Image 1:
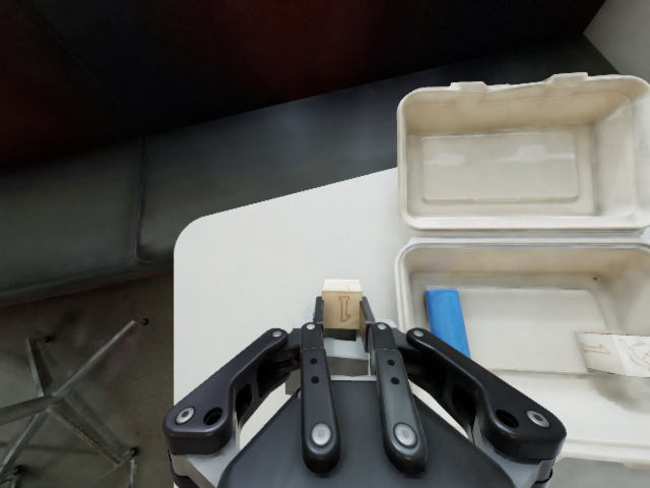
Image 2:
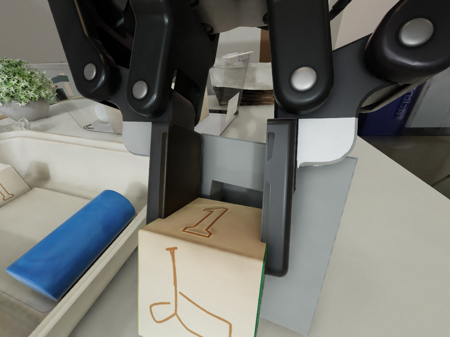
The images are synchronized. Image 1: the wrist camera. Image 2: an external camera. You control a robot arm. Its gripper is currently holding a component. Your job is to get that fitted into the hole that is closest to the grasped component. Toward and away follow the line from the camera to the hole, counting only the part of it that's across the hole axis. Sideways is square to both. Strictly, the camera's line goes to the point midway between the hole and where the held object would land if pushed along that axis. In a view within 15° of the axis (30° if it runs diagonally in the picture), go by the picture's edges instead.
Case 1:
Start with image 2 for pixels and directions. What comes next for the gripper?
Turn the component 4.4° clockwise, as seen from its rear end. Shift the component 2.0 mm to the right and 5.7 mm toward the viewer. Then push it straight in.
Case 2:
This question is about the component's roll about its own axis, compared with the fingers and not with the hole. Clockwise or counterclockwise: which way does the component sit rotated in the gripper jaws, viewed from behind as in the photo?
Clockwise
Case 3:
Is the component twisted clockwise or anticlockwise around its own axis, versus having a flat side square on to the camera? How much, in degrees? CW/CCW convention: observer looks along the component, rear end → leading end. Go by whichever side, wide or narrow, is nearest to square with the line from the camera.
anticlockwise, 22.6°
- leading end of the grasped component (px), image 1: [341, 319]
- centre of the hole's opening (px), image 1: [336, 328]
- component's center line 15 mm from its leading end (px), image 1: [341, 302]
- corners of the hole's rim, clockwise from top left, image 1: [321, 318], [356, 320], [356, 341], [314, 337]
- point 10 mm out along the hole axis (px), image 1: [336, 316]
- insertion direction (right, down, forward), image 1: [0.01, 0.99, 0.12]
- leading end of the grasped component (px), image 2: [228, 240]
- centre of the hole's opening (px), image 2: [242, 225]
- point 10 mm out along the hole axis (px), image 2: [236, 237]
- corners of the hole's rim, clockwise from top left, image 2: [212, 179], [291, 198], [274, 273], [201, 248]
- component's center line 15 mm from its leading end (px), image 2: [214, 264]
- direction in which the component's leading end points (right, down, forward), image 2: [0.30, -0.13, 0.95]
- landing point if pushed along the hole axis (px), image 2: [231, 234]
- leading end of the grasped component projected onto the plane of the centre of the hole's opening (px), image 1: [341, 325]
